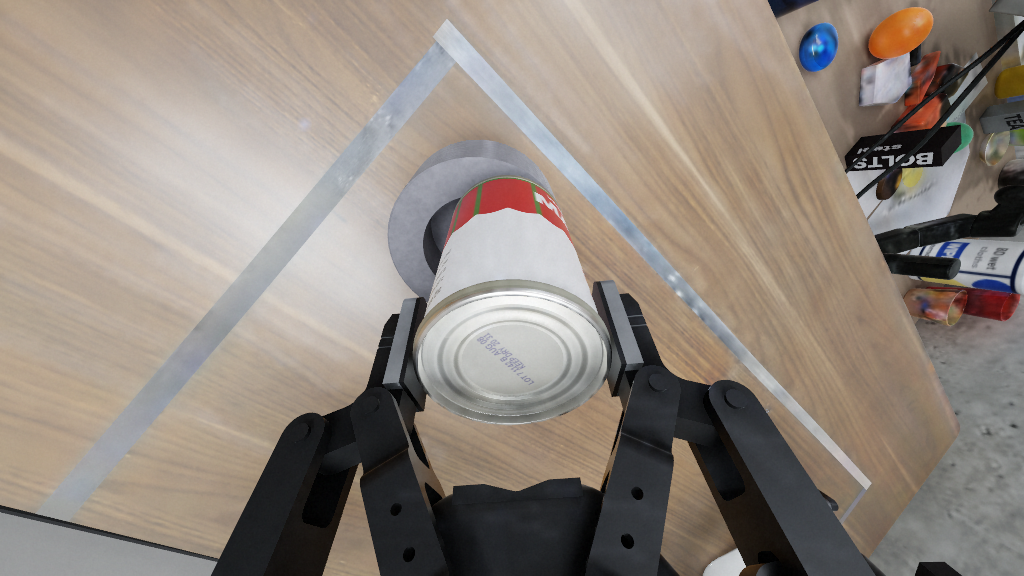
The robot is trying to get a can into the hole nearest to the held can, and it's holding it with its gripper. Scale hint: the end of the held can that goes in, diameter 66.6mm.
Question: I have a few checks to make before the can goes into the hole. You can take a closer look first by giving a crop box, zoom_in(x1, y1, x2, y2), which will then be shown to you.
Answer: zoom_in(390, 50, 740, 400)
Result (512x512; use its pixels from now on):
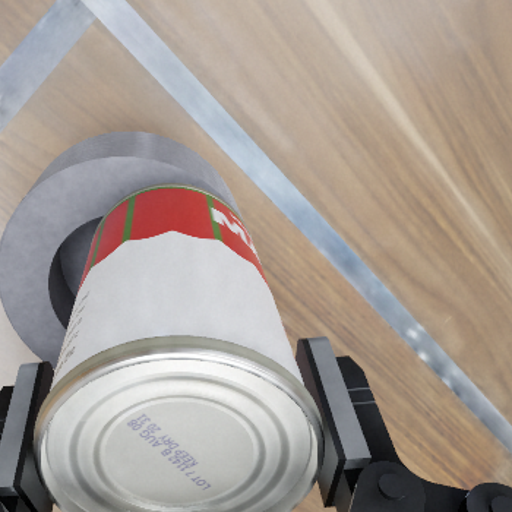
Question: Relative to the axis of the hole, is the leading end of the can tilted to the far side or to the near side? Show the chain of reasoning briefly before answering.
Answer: If it were straight, the can would be seen about 25° from end-on
It's seen about 27° from end-on
Its tail end leans 27 - 25 = 2° to the far side, so its leading end points to the near side
Answer: near side
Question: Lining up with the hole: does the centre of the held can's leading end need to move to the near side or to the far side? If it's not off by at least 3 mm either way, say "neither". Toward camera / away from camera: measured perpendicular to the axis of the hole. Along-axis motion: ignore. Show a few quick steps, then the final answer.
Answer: Leading end at x=172, y=266, hole at x=129, y=293
Gap along the axis ≈ 3.3 mm
Pushed straight in, it lands at x=172, y=262
Its miss has a component of 31.5 px to the near side
Scale that way ≈ 2.2 px/mm
Offset = 31.5 / 2.2 = 14.3 mm
Answer: far side
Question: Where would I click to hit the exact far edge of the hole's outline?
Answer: x=130, y=358
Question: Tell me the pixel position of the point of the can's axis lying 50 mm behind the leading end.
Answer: x=175, y=338
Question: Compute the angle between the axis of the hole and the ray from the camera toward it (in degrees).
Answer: 28°
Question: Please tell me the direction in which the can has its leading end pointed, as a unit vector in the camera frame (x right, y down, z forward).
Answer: [-0.03, -0.59, 0.81]
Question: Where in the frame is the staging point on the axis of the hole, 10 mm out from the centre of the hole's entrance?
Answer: x=128, y=304
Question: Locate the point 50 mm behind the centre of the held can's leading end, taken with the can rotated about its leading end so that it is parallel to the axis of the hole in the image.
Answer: x=177, y=334
